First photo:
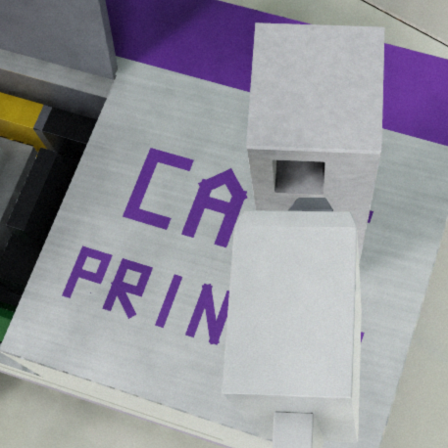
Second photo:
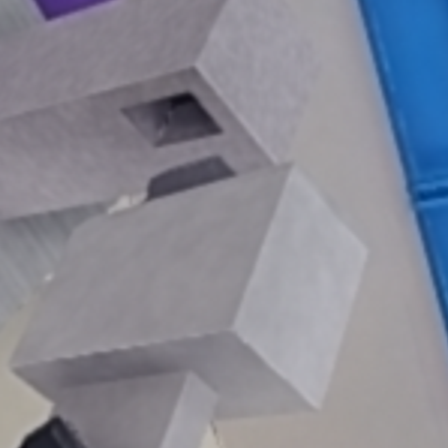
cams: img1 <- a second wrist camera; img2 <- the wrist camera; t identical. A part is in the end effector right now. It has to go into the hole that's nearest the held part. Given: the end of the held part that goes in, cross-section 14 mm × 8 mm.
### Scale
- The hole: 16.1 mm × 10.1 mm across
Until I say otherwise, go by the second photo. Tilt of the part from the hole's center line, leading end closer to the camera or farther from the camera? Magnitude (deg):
1 deg farther

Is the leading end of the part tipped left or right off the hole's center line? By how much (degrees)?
1 deg left

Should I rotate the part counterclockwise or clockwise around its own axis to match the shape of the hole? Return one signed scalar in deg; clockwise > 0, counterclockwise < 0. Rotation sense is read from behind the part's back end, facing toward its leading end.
4

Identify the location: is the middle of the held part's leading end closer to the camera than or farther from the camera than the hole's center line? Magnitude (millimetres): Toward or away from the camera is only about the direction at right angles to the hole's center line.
5 mm closer
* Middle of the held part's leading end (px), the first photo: (313, 208)
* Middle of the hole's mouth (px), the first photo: (298, 178)
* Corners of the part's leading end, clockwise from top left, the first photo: (293, 194), (329, 195), (332, 221), (299, 221)
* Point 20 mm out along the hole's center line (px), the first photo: (293, 273)
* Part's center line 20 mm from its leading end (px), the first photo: (309, 312)
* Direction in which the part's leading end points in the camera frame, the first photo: [0.06, -0.95, 0.31]
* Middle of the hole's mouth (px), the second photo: (171, 120)
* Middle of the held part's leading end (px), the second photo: (202, 170)
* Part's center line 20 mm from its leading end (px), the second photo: (159, 272)
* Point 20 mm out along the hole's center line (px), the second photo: (126, 213)
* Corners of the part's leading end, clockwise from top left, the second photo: (162, 166), (218, 148), (244, 175), (187, 191)
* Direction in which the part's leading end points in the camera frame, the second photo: [0.32, -0.75, 0.57]
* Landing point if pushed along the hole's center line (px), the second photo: (223, 125)
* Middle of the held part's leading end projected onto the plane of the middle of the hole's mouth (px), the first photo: (316, 159)

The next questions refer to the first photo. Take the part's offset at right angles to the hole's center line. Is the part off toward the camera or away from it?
toward

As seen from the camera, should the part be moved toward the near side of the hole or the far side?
far
